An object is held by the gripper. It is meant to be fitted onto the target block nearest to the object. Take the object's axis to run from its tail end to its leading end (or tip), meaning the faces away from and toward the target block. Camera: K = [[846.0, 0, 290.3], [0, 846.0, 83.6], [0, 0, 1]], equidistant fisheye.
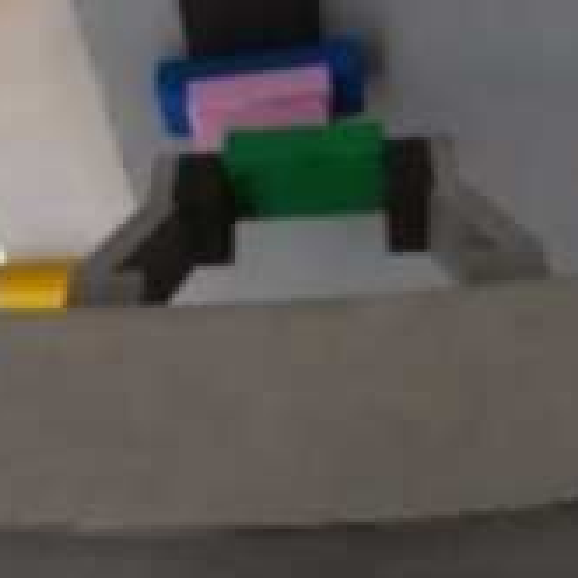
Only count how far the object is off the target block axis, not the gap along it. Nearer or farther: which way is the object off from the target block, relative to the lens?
Nearer

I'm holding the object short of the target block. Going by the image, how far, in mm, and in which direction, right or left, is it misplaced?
8.5 mm, right

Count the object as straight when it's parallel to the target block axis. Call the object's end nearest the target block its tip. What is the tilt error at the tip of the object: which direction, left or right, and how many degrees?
Right, 4°
